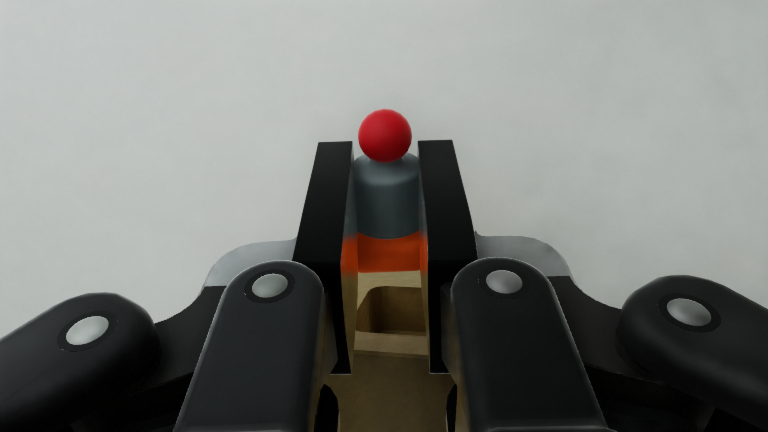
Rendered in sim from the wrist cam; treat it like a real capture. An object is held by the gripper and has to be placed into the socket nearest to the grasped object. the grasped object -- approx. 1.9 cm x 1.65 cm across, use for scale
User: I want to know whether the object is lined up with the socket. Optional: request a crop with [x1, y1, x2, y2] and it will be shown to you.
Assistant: [200, 42, 590, 432]
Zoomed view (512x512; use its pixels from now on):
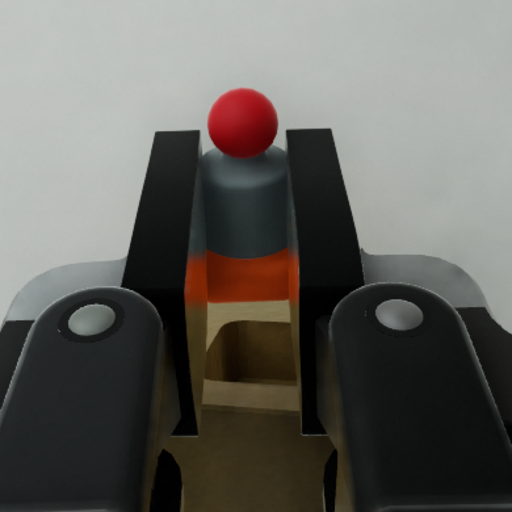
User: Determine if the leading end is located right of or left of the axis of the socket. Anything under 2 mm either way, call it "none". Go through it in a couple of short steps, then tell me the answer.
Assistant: Leading end at (248, 271), socket at (272, 349)
Gap along the axis ≈ 15.1 mm
Pushed straight in, it lands at (251, 357)
Its miss has a component of 22.0 px left
Scale that way ≈ 5.92 px/mm
Offset = 22.0 / 5.92 = 3.7 mm
Answer: Left
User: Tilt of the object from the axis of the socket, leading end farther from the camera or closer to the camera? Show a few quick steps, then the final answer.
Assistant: If it were straight, the object would be seen about 72° from end-on
It's seen about 53° from end-on
Its back end leans 72 - 53 = 19° closer to the camera, so its leading end points farther from the camera
Answer: Farther
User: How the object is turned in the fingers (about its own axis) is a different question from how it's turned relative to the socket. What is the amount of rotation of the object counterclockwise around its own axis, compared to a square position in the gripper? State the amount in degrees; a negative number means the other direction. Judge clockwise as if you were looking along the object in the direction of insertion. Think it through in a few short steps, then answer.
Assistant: Across its leading end, its midline runs from (200, 273) to (296, 269)
Square in the fingers, that would run from (200, 273) to (296, 270)
So it's rolled about 1° counterclockwise
Answer: 1
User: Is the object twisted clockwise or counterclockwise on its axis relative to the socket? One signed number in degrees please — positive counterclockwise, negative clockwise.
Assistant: 12
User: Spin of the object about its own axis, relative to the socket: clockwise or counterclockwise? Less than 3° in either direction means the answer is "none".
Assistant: Counterclockwise
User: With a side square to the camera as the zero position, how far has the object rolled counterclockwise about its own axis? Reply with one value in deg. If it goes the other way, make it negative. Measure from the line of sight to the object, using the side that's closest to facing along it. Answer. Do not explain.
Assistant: 0
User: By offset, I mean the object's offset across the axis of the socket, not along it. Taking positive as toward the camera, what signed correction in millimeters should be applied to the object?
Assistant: -3.0 mm
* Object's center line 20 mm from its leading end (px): (243, 161)
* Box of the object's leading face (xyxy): [198, 238, 301, 310]
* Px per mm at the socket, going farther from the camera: 2.5
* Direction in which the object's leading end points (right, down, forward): [0.04, 0.83, 0.55]
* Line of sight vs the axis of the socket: 65°
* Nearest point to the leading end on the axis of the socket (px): (270, 265)
